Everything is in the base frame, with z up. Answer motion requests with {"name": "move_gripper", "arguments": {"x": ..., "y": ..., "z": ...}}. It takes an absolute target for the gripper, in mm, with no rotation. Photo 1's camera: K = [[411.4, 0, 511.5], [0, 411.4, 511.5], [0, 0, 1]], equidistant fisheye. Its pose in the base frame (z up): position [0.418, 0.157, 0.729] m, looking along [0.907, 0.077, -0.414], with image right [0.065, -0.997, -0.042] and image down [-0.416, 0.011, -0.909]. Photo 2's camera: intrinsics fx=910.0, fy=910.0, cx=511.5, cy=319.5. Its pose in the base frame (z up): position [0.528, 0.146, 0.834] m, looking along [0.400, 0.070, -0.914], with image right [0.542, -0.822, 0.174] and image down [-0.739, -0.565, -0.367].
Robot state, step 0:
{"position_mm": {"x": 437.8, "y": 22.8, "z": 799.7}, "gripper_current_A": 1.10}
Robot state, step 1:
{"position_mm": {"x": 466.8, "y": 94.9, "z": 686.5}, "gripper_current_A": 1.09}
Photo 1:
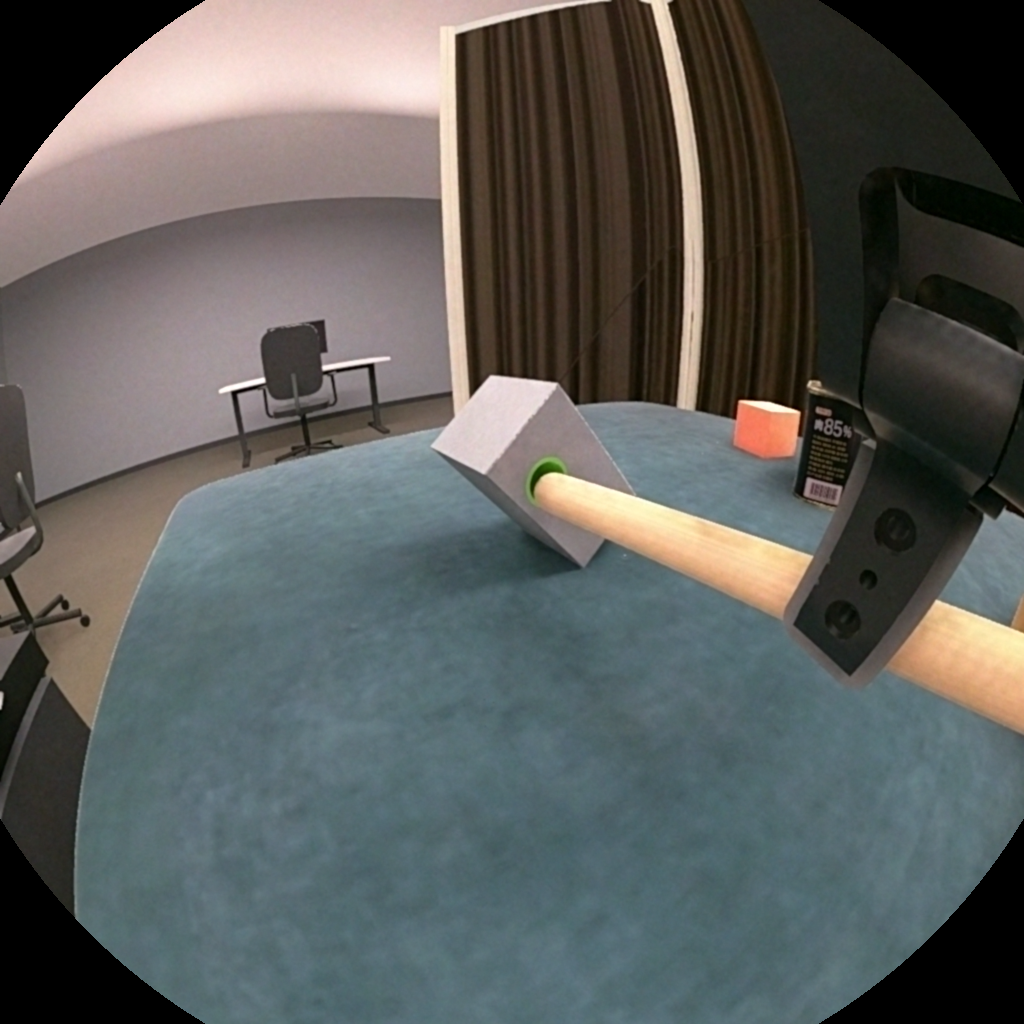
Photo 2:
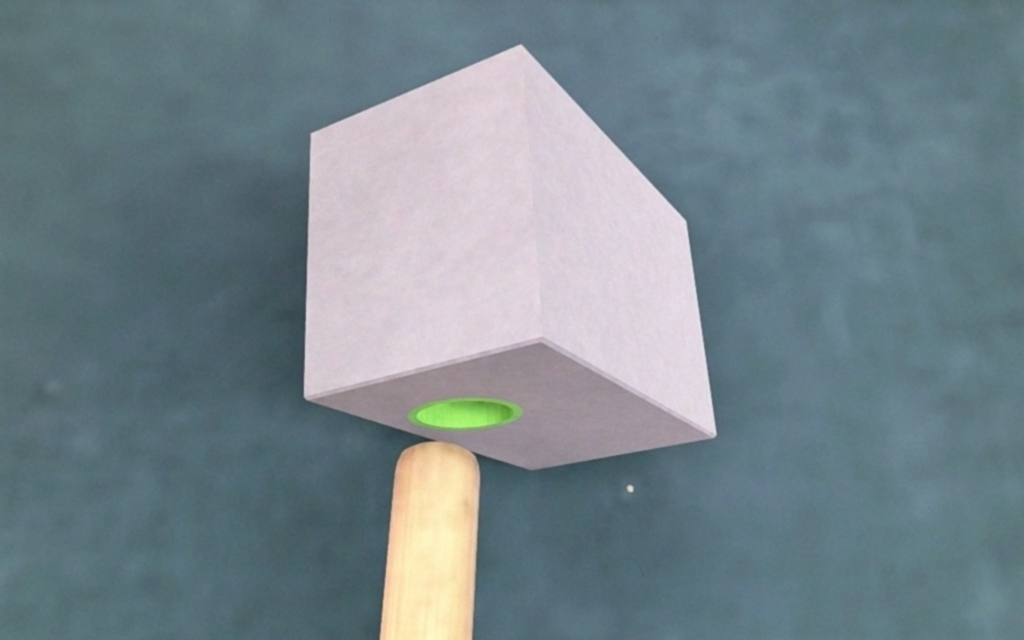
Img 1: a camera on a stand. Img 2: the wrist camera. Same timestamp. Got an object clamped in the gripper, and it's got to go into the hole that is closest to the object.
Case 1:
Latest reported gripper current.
1.09 A
